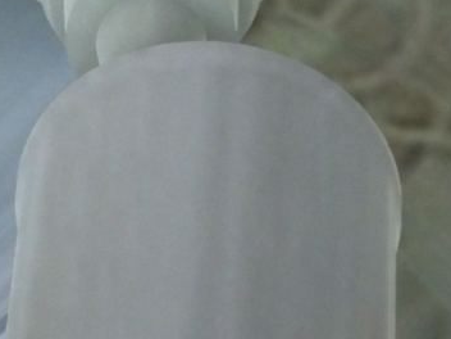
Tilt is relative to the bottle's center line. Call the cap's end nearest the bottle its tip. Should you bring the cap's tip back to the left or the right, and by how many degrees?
The left, 4°
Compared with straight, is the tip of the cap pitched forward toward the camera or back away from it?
The tip is pitched forward toward the camera.
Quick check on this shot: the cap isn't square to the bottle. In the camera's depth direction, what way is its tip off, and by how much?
Toward the camera, 6°
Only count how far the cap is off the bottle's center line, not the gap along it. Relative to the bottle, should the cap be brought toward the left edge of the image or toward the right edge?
It should be brought toward the left edge.
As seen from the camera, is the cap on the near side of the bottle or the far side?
far
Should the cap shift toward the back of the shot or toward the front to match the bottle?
Toward the front
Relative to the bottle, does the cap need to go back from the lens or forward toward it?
Forward toward the lens, 2.0 mm.
